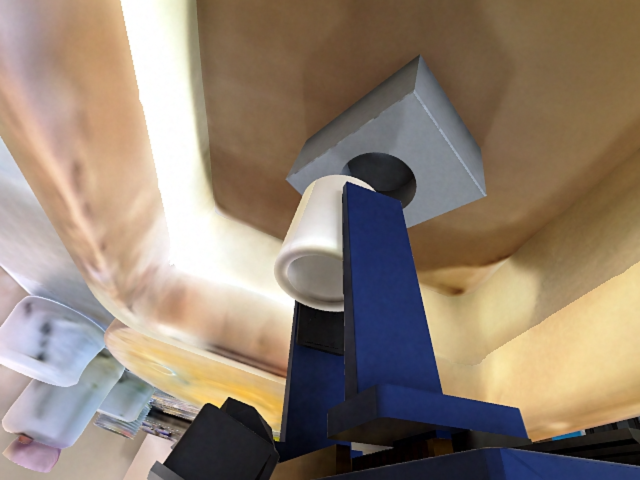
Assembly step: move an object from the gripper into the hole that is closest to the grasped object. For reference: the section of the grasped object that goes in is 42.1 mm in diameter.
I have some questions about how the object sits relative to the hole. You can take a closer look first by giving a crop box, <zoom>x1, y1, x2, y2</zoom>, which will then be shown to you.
<zoom>230, 70, 480, 320</zoom>
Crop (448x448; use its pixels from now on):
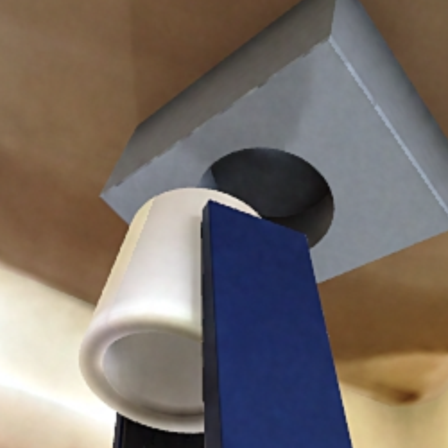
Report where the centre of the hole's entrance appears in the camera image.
x=262, y=208
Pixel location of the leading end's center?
x=200, y=248
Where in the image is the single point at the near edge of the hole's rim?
x=281, y=150
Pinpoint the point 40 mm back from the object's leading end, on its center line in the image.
x=172, y=354
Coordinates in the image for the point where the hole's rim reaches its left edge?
x=195, y=191
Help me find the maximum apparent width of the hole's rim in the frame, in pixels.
140 px
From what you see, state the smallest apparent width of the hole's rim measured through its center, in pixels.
111 px
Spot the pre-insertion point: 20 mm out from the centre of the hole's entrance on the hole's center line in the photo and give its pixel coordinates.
x=253, y=250
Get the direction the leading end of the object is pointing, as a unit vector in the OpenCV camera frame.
[0.22, -0.70, 0.69]
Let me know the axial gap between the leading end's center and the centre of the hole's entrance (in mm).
26.5 mm
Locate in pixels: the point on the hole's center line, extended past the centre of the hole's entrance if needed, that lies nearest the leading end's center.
x=249, y=265
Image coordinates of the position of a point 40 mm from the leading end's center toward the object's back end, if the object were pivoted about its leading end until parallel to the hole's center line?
x=166, y=356
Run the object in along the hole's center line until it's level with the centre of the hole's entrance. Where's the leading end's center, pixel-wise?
x=218, y=193
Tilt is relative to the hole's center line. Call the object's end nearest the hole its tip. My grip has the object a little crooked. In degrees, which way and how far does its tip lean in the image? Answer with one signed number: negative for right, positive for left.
2°
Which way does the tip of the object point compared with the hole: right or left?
Left
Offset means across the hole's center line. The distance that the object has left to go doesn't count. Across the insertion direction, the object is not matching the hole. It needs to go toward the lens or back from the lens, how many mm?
Back from the lens, 1.2 mm.
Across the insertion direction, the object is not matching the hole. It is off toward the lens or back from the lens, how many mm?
Toward the lens, 1.2 mm.
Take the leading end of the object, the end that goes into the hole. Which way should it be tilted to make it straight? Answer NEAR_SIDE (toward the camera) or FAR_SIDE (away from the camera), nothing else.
NEAR_SIDE
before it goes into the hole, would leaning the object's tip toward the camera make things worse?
no
